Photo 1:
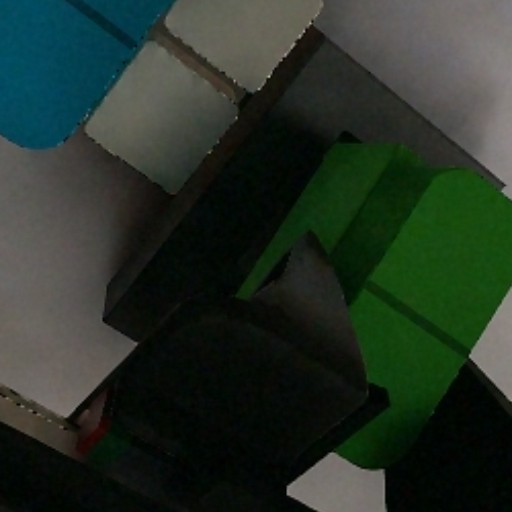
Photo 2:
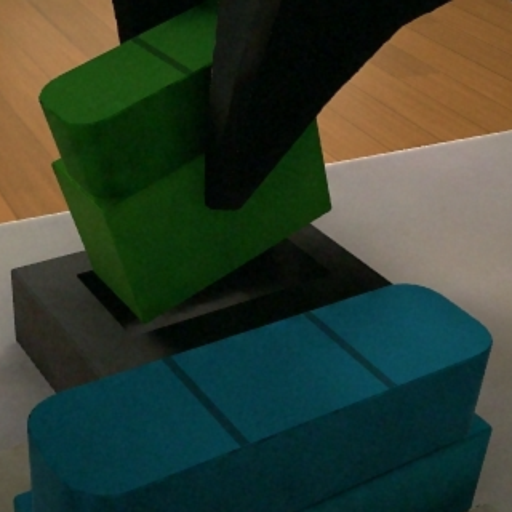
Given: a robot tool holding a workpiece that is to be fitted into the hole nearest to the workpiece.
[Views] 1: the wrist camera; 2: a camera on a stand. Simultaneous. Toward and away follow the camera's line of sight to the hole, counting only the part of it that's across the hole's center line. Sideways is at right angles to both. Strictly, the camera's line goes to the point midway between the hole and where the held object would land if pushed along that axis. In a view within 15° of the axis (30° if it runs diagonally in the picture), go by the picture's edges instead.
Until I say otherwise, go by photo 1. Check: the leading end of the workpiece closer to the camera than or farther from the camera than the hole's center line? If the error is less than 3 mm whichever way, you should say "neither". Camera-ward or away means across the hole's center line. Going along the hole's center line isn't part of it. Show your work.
Photo 1: leading end at (314, 276), hole at (313, 263)
Photo 2: leading end at (213, 240), hole at (206, 274)
Let g be the gap along the axis, d the offset away from photo 1's camera, and s the offset to the right in photo 1
s ≈ -1.2 mm
In photo 1 it looks 3.1 mm out along the axis: 0.41 g + 0.91 d + 0.01 s = 3.1
In photo 2 it looks 9.3 mm out along the axis: 0.85 g + 0.53 d - 0.03 s = 9.3
Solving: g = 12.2 mm, d = -2.1 mm
Answer: neither
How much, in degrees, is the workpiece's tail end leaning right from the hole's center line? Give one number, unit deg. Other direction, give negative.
16
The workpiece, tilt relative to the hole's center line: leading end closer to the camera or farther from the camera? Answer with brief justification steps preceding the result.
Leading end at (314, 276)
50 mm back along its center line: (400, 312)
If it were straight, that would be at (352, 374)
The difference has a component of 33.2 px closer to the camera
At about 4.37 px/mm, that's 33.2 / 4.37 = 7.6 mm
Its tail end leans asin(7.6 / 50) = 9° that way, so its leading end points farther from the camera
Answer: farther
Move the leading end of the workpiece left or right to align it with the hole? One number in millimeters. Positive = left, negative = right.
-1.2
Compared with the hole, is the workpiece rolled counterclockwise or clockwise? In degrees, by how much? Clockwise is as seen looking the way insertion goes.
counterclockwise, 1°
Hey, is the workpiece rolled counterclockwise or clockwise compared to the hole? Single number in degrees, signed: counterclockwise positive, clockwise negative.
1
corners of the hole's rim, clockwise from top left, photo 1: (344, 128), (440, 203), (286, 384), (188, 322)
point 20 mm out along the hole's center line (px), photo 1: (326, 294)
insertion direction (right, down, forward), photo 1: [-0.15, -0.38, 0.91]
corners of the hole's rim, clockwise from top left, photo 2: (75, 274), (267, 222), (333, 273), (131, 336)
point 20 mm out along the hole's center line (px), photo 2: (209, 212)
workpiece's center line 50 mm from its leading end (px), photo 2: (168, 84)
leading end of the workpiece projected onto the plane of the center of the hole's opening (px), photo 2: (210, 278)
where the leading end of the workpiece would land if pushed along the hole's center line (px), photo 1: (306, 258)
